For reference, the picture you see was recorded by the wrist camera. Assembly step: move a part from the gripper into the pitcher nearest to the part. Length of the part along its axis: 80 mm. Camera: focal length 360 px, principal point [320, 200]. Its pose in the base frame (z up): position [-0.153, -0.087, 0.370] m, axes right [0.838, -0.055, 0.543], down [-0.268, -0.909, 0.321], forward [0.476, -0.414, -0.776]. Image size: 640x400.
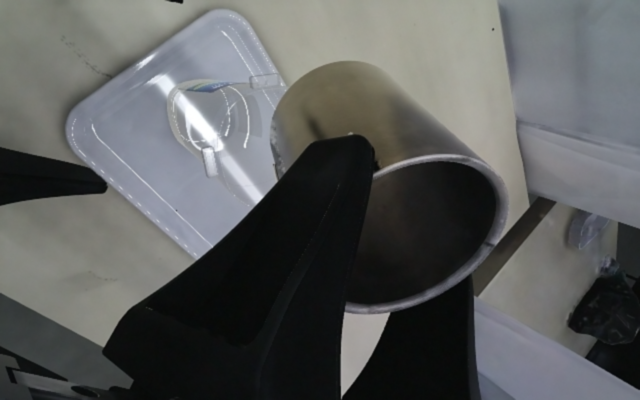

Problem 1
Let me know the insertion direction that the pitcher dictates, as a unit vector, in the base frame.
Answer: [0.00, 0.00, -1.00]

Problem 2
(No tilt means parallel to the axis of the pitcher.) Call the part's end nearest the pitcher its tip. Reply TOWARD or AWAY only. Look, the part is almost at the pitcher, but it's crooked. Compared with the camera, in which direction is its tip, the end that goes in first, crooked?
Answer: AWAY

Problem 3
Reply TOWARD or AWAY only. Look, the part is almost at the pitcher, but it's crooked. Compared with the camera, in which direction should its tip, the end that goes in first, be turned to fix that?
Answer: TOWARD

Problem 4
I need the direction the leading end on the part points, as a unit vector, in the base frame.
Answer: [0.33, 0.25, -0.91]

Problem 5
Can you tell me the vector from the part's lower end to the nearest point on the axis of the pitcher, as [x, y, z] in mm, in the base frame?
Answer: [-7.0, -19.8, 0.0]

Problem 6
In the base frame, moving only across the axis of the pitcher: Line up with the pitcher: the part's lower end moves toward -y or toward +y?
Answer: -y

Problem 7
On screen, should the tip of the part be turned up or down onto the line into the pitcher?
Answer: down

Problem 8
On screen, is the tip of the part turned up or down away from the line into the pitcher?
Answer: up

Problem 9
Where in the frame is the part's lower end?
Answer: [340, 132]

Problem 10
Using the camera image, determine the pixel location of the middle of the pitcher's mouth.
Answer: [280, 150]

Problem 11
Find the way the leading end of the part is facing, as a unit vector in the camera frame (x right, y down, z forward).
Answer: [-0.23, -0.61, 0.76]

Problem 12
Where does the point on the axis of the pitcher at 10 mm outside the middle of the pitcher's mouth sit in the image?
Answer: [287, 153]

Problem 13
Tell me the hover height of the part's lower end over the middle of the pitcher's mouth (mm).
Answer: 55.4 mm

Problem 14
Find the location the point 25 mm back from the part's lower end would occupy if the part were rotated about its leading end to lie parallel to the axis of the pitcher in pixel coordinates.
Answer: [373, 142]

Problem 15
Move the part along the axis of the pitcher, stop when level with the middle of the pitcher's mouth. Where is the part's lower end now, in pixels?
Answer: [287, 116]
